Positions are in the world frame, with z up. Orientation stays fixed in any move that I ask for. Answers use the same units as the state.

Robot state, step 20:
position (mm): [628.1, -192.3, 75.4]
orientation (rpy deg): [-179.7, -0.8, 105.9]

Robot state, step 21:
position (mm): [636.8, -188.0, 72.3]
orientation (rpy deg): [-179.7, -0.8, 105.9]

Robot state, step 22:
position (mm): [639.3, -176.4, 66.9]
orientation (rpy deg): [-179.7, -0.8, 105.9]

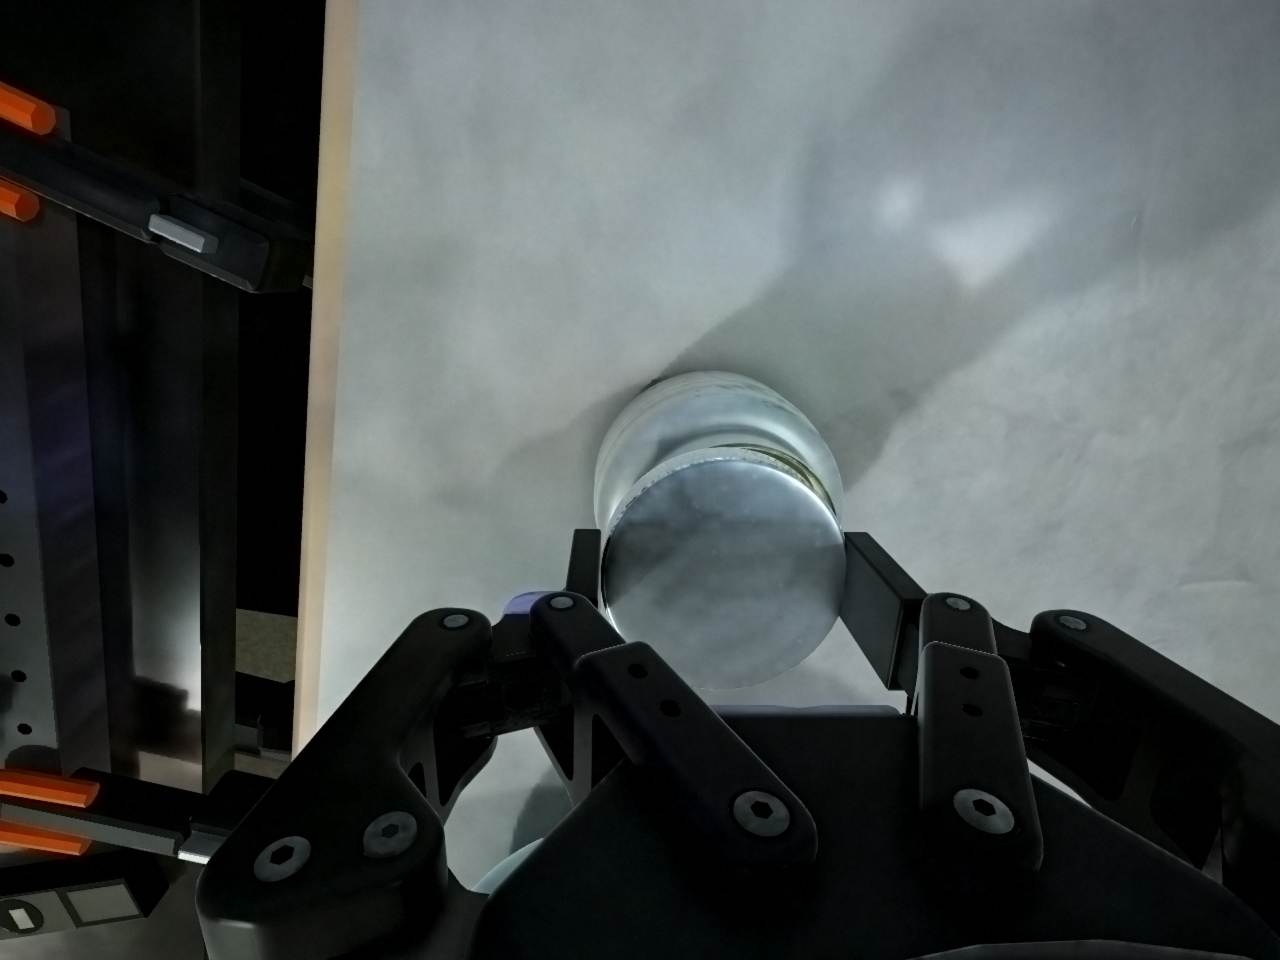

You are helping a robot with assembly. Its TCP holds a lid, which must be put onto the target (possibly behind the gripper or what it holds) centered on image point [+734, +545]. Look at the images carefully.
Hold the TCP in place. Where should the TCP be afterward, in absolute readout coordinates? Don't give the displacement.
[639.3, -176.4, 66.9]
